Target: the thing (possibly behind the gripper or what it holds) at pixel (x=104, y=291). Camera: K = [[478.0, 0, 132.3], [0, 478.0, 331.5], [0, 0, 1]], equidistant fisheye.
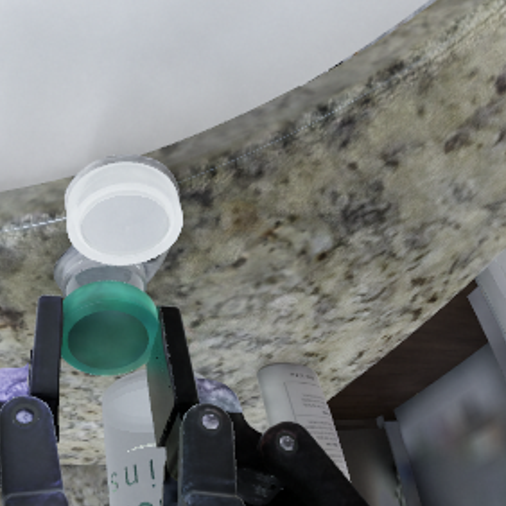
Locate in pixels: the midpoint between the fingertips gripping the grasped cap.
(107, 321)

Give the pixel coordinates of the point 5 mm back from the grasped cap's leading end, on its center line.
(107, 332)

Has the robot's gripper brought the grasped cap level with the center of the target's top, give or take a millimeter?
no

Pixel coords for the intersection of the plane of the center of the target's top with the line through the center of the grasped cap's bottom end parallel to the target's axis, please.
(104, 291)

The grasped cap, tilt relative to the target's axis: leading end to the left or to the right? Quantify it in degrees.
1.0° right

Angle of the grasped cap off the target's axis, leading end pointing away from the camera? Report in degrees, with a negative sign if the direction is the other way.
+14.7

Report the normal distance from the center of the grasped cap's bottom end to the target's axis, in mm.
0
